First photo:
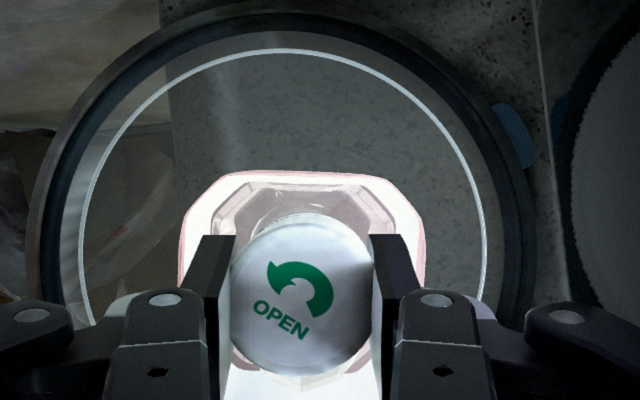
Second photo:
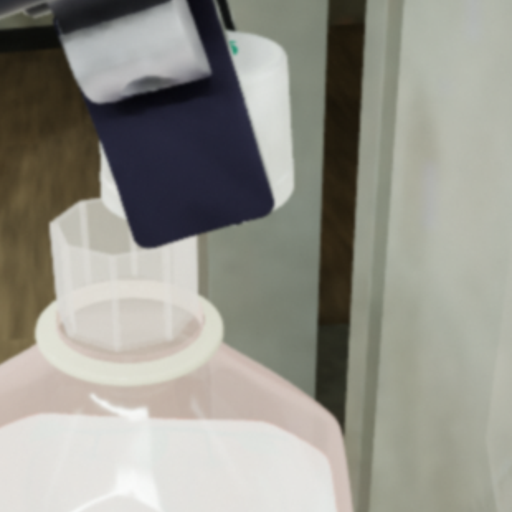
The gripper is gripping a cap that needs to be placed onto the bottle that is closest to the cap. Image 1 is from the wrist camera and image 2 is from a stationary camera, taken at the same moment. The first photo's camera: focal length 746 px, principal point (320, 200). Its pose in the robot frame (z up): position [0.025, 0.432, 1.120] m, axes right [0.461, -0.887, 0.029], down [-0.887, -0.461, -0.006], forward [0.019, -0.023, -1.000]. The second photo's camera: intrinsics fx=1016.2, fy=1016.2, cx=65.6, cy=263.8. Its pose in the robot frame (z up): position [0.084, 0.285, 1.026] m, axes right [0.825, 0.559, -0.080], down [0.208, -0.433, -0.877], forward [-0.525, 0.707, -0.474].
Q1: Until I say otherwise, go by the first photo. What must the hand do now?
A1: Shift the cap 12.7 mm down in the image. Then push it straight on.
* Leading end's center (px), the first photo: (304, 284)
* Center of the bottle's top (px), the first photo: (304, 337)
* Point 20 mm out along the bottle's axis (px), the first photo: (304, 355)
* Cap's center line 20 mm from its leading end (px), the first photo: (304, 299)
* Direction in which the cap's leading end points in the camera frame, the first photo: [-0.02, -0.03, 1.00]
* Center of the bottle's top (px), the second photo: (122, 223)
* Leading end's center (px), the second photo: (196, 191)
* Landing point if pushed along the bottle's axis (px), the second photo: (196, 222)
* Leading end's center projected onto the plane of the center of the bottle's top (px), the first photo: (304, 282)
